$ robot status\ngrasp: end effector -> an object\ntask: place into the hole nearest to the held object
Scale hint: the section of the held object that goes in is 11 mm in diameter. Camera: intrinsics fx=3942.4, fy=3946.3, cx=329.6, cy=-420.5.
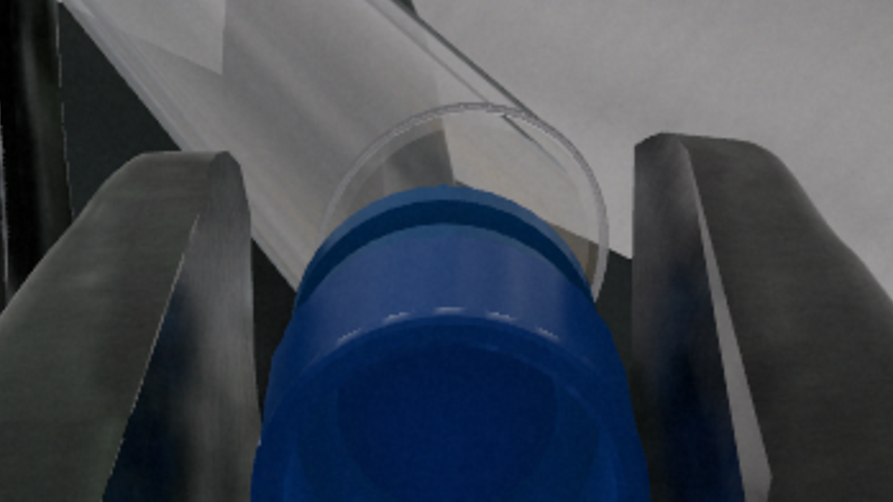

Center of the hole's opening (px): [463, 254]
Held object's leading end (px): [443, 316]
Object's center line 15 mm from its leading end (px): [449, 486]
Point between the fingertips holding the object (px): [448, 103]
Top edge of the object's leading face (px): [444, 171]
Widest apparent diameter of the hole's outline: 292 px
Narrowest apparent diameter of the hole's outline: 264 px
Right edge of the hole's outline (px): [601, 242]
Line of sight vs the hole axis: 25 deg
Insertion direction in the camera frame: [-0.27, -0.14, 0.95]
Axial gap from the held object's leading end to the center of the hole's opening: 11 mm
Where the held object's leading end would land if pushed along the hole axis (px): [363, 229]
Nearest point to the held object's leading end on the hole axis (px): [549, 342]
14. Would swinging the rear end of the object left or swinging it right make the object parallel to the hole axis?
Right
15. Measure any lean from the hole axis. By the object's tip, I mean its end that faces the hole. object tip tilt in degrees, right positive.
16
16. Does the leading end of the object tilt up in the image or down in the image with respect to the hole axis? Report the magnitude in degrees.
Up, 2 deg
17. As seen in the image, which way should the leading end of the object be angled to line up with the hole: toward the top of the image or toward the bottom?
bottom
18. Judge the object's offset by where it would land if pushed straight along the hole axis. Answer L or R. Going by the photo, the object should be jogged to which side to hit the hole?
R
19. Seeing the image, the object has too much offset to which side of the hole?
The left
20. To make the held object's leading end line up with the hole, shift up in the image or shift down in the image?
Down
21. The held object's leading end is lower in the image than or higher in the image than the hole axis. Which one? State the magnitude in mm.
Higher, 1 mm
